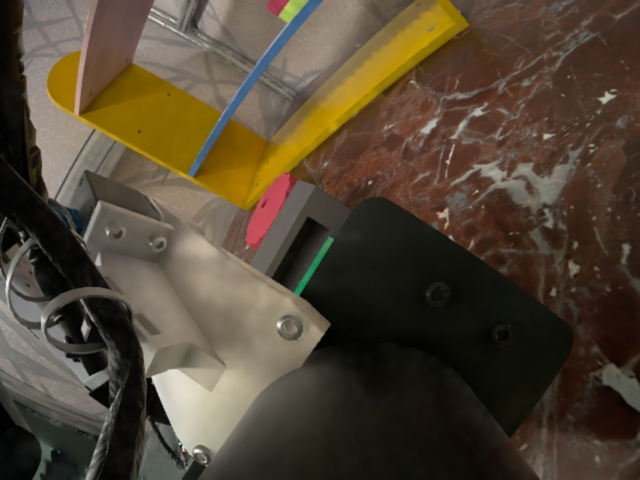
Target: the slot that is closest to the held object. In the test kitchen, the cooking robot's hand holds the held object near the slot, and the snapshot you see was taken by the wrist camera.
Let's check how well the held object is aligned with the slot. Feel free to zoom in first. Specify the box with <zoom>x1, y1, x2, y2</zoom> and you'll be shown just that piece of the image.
<zoom>230, 190, 400, 360</zoom>
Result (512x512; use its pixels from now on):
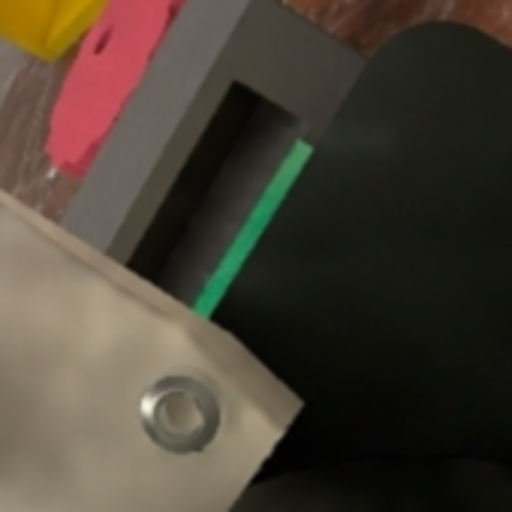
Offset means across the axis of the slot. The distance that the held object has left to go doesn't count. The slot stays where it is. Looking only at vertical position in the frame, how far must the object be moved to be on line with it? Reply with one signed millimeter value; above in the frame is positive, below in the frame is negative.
+11.7 mm
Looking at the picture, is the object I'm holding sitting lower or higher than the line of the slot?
lower
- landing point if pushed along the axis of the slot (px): (249, 255)
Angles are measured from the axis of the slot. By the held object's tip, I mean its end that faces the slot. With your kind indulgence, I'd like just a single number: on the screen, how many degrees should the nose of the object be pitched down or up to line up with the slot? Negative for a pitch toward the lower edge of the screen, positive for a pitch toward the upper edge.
+5°
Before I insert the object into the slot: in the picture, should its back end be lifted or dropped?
Dropped
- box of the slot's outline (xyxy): [94, 78, 312, 352]
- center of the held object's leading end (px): (261, 267)
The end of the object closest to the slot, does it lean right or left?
It leans right.
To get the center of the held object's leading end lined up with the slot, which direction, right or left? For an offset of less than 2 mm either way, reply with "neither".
left
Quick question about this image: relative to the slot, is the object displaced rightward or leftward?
It's displaced rightward.
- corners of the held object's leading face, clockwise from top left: (297, 137), (361, 176), (227, 387), (161, 356)
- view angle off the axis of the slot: 28°
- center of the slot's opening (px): (203, 221)
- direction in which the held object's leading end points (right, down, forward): [-0.26, -0.22, 0.94]
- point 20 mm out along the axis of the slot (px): (228, 250)
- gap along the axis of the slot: 8.5 mm
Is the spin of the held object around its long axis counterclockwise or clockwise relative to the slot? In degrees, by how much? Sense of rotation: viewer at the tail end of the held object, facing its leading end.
1° clockwise
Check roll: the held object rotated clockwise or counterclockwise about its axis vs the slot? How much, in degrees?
1° clockwise
